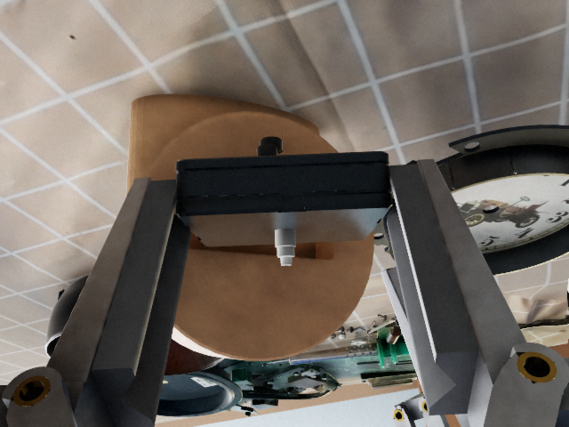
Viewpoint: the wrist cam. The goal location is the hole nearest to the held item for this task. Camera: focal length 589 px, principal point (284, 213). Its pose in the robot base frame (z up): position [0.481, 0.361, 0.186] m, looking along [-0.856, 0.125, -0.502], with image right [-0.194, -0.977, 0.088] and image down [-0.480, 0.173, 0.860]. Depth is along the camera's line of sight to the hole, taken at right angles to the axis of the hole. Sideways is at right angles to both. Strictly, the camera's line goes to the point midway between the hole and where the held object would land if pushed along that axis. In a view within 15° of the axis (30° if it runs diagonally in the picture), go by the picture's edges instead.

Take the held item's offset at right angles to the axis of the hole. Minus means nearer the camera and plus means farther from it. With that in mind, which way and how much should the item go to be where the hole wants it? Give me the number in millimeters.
-2.3 mm
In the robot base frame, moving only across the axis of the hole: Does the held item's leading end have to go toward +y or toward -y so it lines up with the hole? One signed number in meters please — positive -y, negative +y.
-0.0024
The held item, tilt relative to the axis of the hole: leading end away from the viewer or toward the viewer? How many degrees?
away, 17.2°
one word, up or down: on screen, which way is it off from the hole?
down
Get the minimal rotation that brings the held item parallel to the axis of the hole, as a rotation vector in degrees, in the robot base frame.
[6, -2, -19]
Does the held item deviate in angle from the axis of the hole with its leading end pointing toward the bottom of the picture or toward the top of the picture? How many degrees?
down, 9.5°
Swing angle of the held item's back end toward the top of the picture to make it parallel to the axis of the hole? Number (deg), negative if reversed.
-9.5
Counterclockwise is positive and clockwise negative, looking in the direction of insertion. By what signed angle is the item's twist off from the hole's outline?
+4.2°
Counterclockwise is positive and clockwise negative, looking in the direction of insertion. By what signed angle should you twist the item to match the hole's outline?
-4.2°
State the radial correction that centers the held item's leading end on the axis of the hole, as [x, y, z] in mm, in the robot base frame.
[1.4, 2.4, 0.0]
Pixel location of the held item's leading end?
(284, 222)
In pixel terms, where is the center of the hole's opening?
(261, 230)
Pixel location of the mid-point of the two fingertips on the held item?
(285, 190)
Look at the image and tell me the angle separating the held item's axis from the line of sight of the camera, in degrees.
10.6°
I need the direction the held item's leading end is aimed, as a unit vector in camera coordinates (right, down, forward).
[0.00, 0.20, 0.98]
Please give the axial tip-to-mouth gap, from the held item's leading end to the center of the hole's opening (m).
0.0176 m
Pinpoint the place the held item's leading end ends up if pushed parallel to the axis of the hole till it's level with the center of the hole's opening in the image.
(268, 231)
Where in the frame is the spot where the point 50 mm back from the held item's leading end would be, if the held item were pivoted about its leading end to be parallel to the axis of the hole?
(345, 188)
